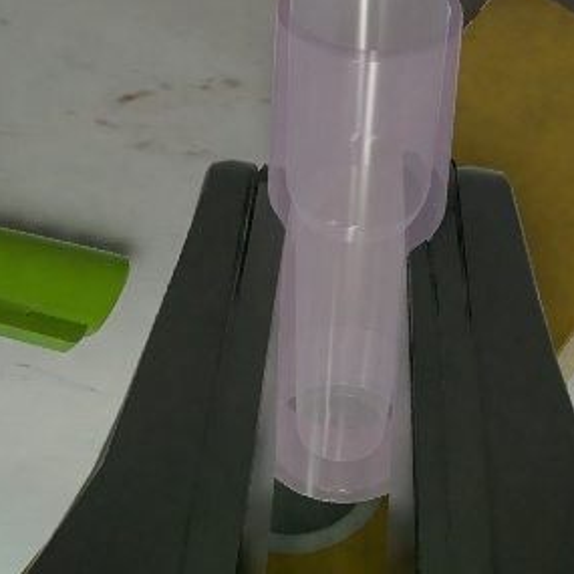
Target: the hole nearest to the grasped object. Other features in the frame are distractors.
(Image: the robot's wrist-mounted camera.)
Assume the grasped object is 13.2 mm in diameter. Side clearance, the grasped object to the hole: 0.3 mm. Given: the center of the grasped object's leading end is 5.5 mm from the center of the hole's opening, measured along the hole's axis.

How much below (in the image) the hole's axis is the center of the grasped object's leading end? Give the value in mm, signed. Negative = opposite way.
0
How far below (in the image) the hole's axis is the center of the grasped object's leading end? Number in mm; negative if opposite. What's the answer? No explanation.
0
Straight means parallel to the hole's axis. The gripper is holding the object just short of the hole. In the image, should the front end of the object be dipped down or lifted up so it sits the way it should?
up
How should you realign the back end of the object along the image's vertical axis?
Tilt it down
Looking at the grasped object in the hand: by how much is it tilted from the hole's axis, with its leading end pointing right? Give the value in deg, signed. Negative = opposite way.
-3
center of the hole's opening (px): [292, 449]
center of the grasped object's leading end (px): [340, 438]
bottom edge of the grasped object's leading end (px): [343, 505]
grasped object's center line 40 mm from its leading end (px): [370, 4]
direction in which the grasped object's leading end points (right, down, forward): [-0.03, 0.78, 0.62]
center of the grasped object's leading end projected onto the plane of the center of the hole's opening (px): [339, 454]
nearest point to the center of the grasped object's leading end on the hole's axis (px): [290, 433]
